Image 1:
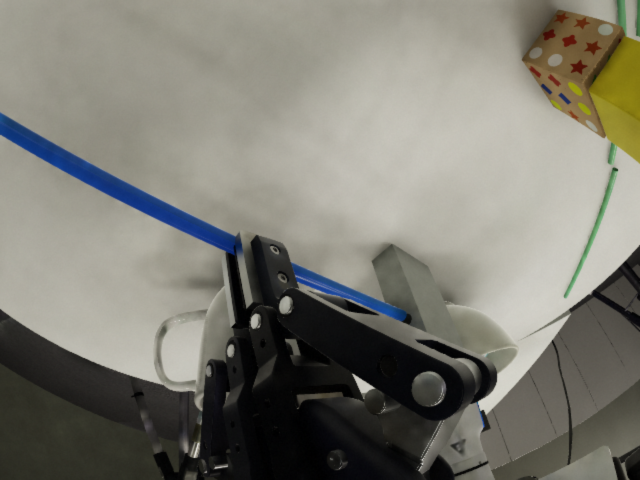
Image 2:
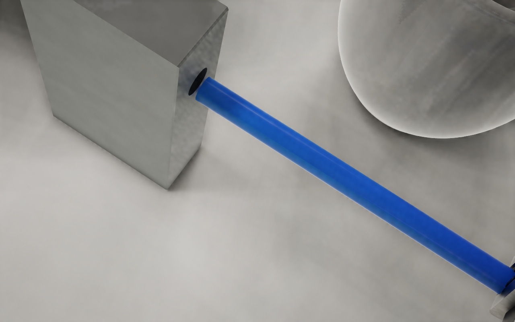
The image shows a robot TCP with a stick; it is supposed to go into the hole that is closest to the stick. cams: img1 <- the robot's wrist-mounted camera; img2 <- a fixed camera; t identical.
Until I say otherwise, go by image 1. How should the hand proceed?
Shift the stick 1.8 mm down in the image and 3.5 mm toward the camera. Then push it straight in.
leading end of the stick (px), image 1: (402, 315)
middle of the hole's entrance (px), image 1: (405, 320)
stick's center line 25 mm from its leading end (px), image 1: (378, 306)
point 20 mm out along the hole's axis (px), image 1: (387, 313)
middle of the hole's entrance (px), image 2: (197, 81)
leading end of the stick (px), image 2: (202, 88)
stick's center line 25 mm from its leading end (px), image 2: (273, 133)
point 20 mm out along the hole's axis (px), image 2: (255, 118)
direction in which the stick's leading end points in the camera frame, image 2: [-0.83, -0.55, 0.10]
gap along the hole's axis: 1.3 mm
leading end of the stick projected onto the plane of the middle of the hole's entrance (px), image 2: (198, 85)
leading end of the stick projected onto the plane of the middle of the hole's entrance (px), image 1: (403, 316)
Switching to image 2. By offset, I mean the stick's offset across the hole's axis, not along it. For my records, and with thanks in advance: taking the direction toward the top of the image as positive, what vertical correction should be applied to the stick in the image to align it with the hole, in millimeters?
+0.9 mm
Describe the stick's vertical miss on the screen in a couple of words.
Too far down
